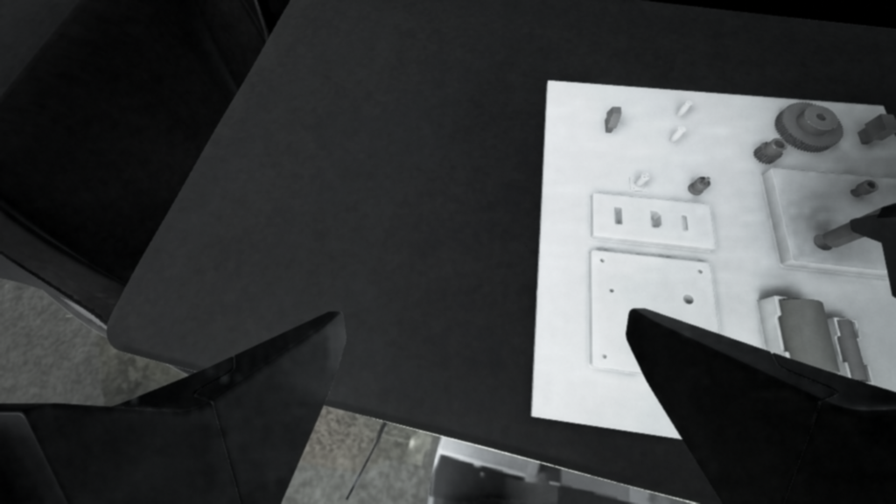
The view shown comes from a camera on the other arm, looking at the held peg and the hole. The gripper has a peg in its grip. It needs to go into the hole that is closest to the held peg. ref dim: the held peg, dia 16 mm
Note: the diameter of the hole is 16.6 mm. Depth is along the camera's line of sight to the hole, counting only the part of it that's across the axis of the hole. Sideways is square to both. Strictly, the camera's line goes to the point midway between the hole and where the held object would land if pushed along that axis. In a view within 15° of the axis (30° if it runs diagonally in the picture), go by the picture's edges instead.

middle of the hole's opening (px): (823, 242)
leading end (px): (831, 239)
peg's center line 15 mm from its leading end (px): (848, 232)
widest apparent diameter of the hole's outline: 21 px
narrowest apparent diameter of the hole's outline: 14 px
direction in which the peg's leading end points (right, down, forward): [0.02, 0.39, 0.92]
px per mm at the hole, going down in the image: 1.2
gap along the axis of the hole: 9 mm
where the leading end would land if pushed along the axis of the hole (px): (822, 243)

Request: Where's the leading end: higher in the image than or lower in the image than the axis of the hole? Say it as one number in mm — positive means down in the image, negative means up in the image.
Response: 1

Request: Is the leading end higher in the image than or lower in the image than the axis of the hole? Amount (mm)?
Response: lower, 1 mm

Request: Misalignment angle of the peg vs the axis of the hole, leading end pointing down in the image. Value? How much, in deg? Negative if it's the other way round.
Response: 1
